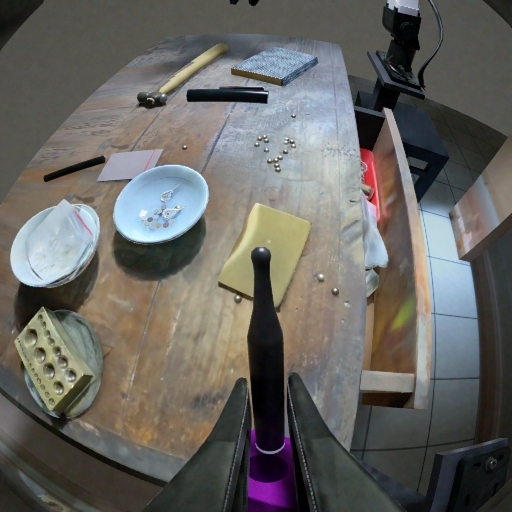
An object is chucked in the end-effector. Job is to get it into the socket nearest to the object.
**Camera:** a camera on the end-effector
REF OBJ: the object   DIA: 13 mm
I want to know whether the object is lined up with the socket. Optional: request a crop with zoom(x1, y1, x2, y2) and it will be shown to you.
zoom(210, 330, 380, 500)
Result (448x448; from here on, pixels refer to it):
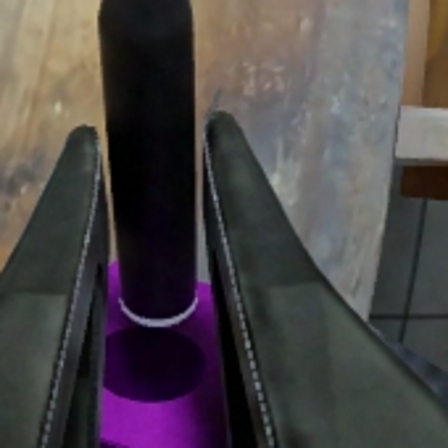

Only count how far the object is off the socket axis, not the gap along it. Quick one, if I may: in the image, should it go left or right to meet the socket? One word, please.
left

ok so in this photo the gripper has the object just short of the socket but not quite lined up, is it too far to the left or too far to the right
too far to the right

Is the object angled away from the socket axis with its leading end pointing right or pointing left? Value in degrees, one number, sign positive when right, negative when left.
6

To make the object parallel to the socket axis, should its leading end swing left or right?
Left

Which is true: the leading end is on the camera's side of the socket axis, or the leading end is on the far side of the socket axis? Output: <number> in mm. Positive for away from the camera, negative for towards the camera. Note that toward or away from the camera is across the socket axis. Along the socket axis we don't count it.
10.2

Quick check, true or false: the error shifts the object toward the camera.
False

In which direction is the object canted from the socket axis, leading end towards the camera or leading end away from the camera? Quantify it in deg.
8° away

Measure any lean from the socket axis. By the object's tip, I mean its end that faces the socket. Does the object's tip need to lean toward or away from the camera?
It needs to lean toward the camera.

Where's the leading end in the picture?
x=159, y=305

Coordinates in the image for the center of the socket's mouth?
x=148, y=362

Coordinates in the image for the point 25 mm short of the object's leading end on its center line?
x=154, y=204

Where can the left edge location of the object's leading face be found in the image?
x=123, y=304

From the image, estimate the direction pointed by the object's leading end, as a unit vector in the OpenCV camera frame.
[0.06, 0.99, 0.14]

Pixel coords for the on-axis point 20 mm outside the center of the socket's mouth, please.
x=158, y=275

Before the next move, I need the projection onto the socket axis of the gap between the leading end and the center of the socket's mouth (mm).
4.7

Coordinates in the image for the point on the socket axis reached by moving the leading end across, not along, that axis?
x=150, y=344

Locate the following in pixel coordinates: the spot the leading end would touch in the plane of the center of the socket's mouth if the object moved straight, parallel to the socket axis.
x=157, y=324
